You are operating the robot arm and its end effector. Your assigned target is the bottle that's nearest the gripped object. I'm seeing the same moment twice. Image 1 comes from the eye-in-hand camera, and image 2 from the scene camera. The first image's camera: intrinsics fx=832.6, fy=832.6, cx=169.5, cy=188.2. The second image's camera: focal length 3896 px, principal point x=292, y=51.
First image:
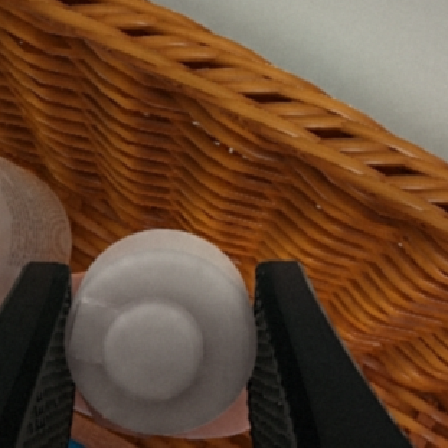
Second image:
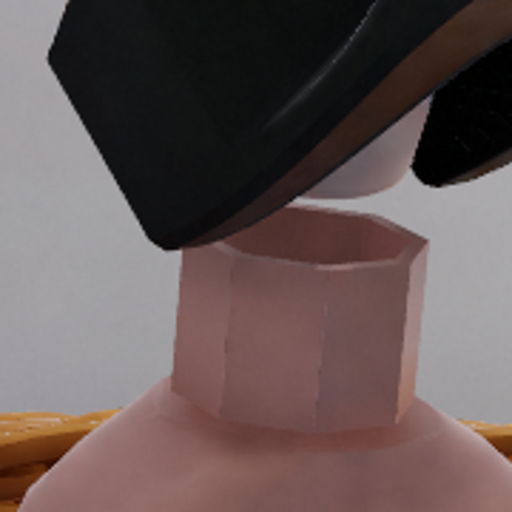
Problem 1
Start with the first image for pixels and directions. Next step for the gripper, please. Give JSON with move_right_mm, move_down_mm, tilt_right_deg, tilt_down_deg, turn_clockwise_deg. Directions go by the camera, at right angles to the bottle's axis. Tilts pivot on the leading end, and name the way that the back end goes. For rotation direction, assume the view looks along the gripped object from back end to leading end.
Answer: {"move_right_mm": -3.9, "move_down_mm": 9.5, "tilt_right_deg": 0, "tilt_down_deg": -15, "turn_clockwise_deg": 0}
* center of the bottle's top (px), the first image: x=138, y=372
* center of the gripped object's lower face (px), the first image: x=163, y=311
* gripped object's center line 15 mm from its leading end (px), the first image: x=160, y=347
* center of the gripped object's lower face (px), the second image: x=261, y=132
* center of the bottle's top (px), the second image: x=308, y=235
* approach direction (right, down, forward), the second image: [-0.08, 0.97, 0.22]
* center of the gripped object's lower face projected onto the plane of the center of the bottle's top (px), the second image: x=256, y=201
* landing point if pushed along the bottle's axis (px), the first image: x=164, y=309
